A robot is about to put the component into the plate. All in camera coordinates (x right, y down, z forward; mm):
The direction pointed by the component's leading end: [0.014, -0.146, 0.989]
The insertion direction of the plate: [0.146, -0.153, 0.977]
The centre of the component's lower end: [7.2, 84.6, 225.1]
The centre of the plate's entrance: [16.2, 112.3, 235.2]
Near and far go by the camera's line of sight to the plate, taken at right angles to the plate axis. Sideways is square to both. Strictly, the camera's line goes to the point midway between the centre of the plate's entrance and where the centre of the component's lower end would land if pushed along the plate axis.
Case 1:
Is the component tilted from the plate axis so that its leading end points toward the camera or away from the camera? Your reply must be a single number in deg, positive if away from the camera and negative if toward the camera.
2
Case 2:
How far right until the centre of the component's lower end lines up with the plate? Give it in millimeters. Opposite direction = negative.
12.1
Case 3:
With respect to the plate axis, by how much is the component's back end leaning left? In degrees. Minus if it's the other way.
-7
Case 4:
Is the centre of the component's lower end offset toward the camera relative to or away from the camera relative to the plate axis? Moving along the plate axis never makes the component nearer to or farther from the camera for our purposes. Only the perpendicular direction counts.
toward
